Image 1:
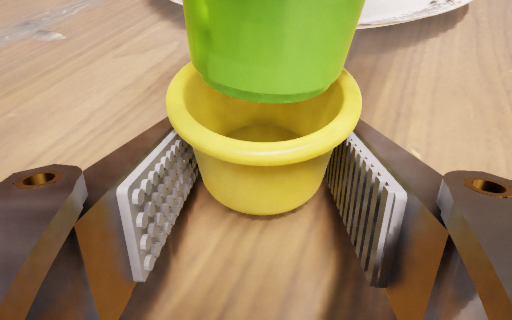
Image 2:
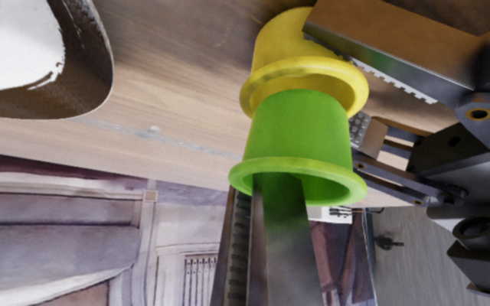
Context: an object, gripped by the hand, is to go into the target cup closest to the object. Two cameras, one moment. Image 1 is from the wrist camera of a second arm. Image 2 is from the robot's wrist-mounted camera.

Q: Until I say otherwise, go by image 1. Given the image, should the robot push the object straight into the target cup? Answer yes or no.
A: No. Tilt the object's back end 4.1° left and 5.7° towards the camera, pivoting on its leading end. Then guide it straight in.
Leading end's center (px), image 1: (265, 68)
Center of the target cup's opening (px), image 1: (263, 85)
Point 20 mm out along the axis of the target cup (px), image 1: (264, 11)
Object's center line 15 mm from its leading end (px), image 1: (270, 9)
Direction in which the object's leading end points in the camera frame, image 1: [-0.07, 0.74, 0.66]
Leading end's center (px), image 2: (298, 115)
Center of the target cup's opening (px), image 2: (299, 106)
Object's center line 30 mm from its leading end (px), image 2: (293, 180)
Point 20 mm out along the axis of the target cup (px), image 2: (299, 148)
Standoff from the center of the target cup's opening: 4.7 mm
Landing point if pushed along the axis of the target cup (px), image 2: (298, 106)
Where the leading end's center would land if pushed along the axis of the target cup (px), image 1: (265, 84)
